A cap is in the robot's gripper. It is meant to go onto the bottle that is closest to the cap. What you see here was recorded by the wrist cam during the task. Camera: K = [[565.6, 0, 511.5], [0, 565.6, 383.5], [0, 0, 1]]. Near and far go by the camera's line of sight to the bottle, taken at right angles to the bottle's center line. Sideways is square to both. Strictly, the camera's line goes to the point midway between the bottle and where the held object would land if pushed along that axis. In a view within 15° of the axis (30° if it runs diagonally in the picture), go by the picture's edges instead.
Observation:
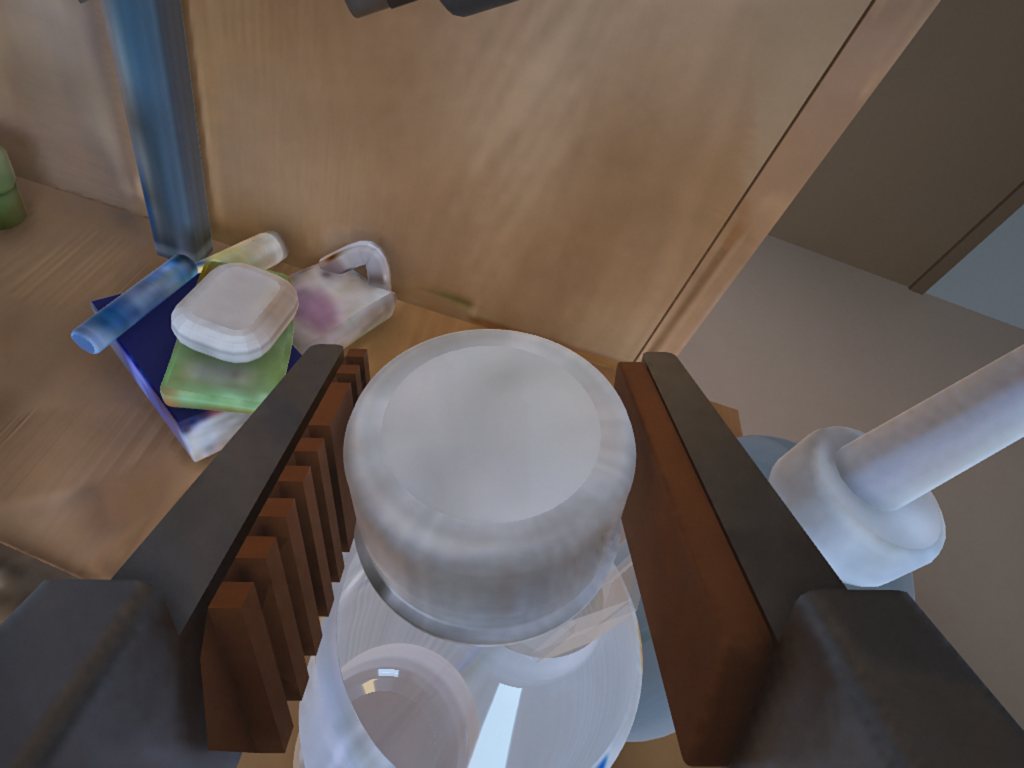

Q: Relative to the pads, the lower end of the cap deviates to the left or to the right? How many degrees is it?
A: Left, 1°
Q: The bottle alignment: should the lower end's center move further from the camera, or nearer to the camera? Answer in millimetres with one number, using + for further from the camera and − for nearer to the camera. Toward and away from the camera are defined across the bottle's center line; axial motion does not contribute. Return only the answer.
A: +8
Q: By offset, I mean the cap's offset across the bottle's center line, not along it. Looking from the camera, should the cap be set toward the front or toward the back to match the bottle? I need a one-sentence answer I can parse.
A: It should be set toward the back.
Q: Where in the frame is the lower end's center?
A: [488, 510]
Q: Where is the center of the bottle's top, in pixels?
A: [566, 534]
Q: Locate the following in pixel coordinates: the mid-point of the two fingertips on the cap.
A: [493, 406]
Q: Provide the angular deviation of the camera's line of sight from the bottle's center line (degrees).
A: 34°
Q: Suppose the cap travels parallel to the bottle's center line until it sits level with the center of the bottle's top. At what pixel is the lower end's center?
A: [475, 532]
